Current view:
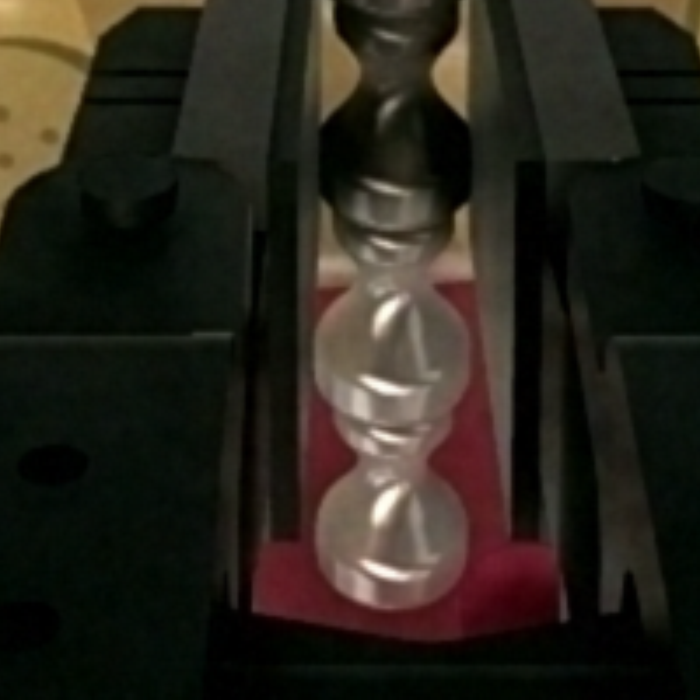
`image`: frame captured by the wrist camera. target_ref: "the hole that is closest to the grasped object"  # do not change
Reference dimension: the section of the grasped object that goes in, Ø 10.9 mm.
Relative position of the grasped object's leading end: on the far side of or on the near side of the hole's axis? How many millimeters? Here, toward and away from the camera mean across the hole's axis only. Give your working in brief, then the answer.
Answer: Leading end at (391, 560), hole at (539, 610)
Gap along the axis ≈ 6.3 mm
Pushed straight in, it lands at (391, 625)
Its miss has a component of 23.7 px to the near side
Scale that way ≈ 10.77 px/mm
Offset = 23.7 / 10.77 = 2.2 mm
Answer: near side, 2.2 mm
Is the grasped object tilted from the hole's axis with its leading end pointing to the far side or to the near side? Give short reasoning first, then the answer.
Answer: If it were straight, the grasped object would be seen about 44° from end-on
It's seen about 47° from end-on
Its back end leans 47 - 44 = 3° to the far side, so its leading end points to the near side
Answer: near side
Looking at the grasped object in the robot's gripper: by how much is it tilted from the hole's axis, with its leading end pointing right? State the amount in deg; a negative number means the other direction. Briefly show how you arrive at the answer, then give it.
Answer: Leading end at (391, 560)
30 mm back along its center line: (395, 212)
If it were straight, that would be at (395, 224)
The difference has a component of 1.0 px left
At about 14.72 px/mm, that's 1.0 / 14.72 = 0.1 mm
Its back end leans asin(0.1 / 30) = 0° that way
Answer: 0
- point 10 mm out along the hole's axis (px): (543, 506)
